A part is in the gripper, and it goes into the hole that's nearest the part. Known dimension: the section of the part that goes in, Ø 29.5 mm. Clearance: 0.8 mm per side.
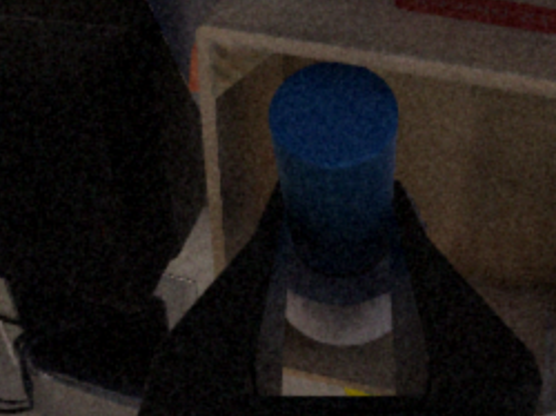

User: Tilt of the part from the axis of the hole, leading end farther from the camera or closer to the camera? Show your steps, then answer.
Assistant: If it were straight, the part would be seen about 28° from end-on
It's seen about 26° from end-on
Its rear end leans 28 - 26 = 2° closer to the camera, so its leading end points farther from the camera
Final answer: farther

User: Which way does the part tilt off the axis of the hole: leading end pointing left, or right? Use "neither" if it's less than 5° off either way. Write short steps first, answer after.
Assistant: Leading end at (340, 228)
50 mm back along its center line: (334, 135)
If it were straight, that would be at (332, 130)
The difference has a component of 1.6 px right
At about 4.24 px/mm, that's 1.6 / 4.24 = 0.4 mm
Its rear end leans asin(0.4 / 50) = 0° that way
Final answer: neither

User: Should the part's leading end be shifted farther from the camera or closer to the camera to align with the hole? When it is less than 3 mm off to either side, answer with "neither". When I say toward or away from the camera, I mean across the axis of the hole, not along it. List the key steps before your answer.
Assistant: Leading end at (340, 228), hole at (341, 230)
Gap along the axis ≈ 4.3 mm
Pushed straight in, it lands at (340, 235)
Its miss has a component of 4.8 px closer to the camera
Scale that way ≈ 2.97 px/mm
Offset = 4.8 / 2.97 = 1.6 mm
Final answer: neither

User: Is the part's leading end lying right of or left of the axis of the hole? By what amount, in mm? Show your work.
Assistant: Leading end at (340, 228), hole at (341, 230)
Gap along the axis ≈ 4.3 mm
Pushed straight in, it lands at (340, 235)
Its miss has a component of 1.2 px left
Scale that way ≈ 3.35 px/mm
Offset = 1.2 / 3.35 = 0.4 mm
Final answer: 0.4 mm left

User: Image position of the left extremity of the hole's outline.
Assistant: (289, 234)

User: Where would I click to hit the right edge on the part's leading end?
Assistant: (390, 224)

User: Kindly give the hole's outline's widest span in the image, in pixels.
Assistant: 104

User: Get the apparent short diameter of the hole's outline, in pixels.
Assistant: 92

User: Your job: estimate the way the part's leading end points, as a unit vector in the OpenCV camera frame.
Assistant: [0.01, 0.56, 0.83]

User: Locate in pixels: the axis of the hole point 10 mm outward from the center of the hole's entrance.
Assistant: (340, 214)

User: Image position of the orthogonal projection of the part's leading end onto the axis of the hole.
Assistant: (341, 223)
